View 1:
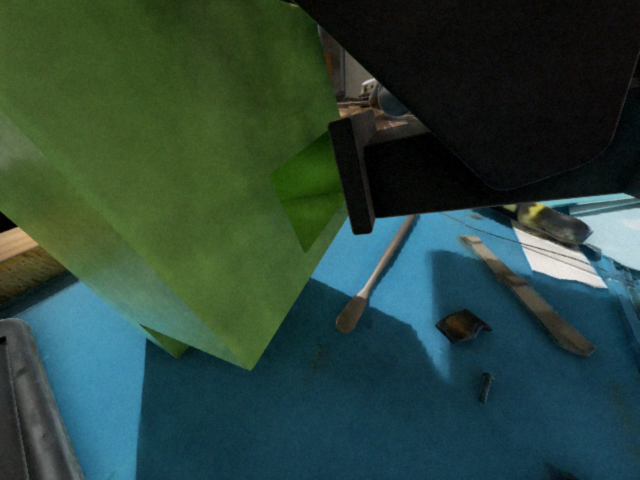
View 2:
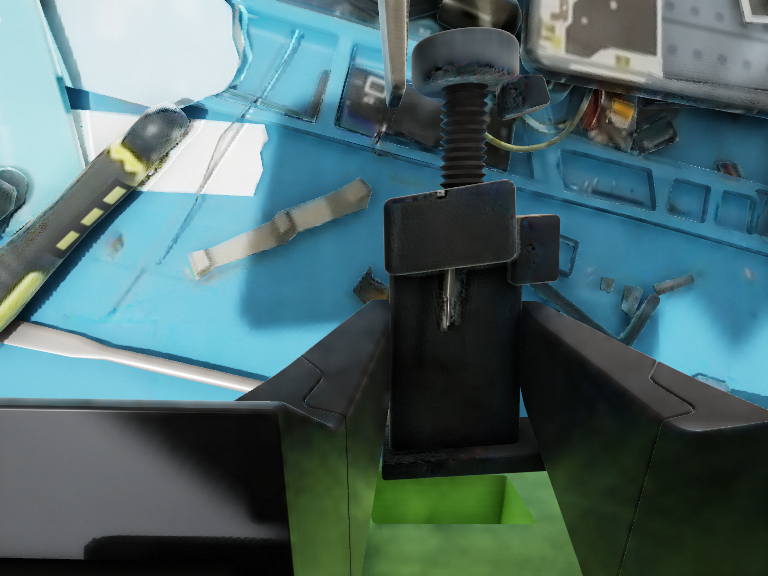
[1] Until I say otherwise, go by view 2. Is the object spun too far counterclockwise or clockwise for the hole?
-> Clockwise
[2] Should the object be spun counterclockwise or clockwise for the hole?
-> Counterclockwise
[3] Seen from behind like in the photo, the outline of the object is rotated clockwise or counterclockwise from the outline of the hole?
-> clockwise
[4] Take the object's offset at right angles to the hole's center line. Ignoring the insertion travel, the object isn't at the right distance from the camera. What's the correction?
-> Move it farther from the camera.
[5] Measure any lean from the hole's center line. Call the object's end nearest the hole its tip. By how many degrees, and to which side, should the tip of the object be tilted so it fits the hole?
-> 8° to the left
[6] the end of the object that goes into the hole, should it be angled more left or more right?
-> left
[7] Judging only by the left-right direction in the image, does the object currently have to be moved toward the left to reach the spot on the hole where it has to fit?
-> Yes
